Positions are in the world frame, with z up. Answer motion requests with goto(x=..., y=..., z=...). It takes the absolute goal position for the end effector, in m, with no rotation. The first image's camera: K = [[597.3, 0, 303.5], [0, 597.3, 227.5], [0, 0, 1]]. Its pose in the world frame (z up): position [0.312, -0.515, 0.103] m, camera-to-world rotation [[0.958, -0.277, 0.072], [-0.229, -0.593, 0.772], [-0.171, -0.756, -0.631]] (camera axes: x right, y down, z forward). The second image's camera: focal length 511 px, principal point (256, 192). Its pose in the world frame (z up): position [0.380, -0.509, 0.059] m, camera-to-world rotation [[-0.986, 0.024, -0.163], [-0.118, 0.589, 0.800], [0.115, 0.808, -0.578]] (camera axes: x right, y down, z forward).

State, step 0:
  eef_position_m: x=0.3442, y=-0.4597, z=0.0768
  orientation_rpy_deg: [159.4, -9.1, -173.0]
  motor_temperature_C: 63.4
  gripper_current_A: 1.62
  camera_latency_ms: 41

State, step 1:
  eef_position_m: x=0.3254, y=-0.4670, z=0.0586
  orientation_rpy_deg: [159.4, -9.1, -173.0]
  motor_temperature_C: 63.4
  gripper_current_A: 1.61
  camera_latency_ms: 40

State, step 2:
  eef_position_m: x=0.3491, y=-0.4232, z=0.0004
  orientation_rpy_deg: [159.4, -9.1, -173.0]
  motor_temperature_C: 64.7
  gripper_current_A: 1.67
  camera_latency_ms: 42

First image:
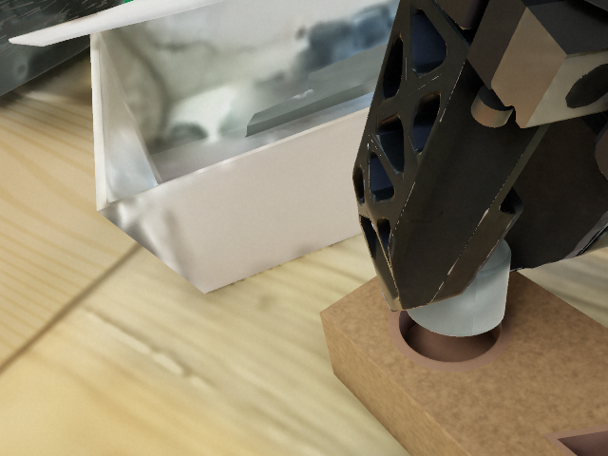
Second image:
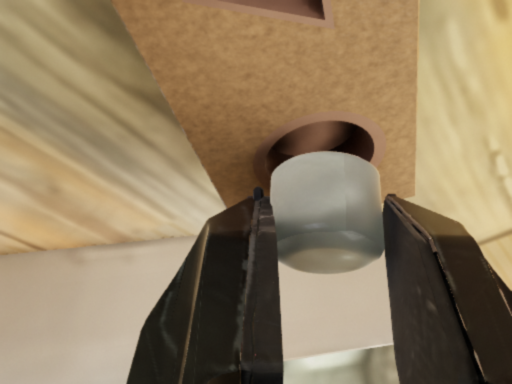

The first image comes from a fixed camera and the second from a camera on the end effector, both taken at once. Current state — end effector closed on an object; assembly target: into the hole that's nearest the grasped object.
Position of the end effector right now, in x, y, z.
x=0.3491, y=-0.4232, z=0.0004
